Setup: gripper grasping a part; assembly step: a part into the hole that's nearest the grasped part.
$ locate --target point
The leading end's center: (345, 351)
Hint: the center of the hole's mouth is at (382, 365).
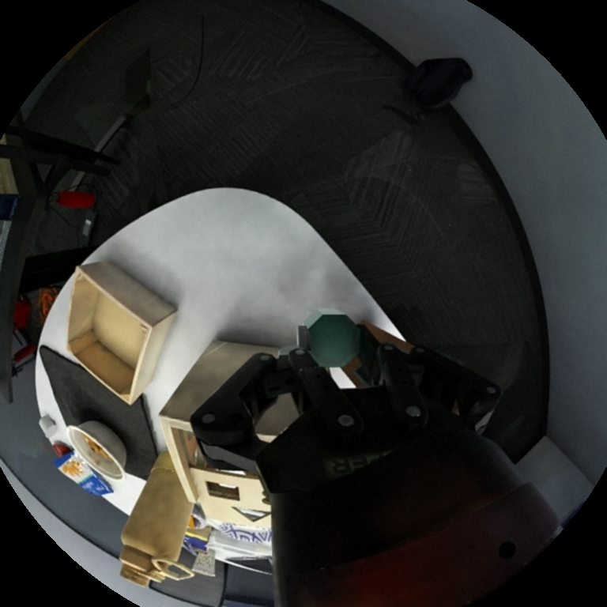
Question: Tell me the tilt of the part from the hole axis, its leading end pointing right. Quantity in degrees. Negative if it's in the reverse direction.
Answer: +6
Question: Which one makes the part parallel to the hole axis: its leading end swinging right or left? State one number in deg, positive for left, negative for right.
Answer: +6
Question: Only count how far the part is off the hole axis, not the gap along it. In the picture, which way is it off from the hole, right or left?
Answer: left
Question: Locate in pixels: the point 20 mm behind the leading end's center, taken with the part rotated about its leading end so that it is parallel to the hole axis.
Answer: (331, 333)
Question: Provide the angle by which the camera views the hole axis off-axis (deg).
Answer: 54
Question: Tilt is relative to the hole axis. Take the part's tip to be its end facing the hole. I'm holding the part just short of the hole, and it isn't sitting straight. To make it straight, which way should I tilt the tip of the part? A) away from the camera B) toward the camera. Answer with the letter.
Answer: A
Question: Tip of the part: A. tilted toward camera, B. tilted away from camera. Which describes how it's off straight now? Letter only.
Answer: A
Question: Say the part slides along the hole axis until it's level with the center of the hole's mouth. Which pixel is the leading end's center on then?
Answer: (365, 375)
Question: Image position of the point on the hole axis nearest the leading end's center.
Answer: (364, 340)
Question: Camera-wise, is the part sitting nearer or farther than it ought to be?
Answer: farther
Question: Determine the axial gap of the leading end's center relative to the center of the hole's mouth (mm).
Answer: 29.8
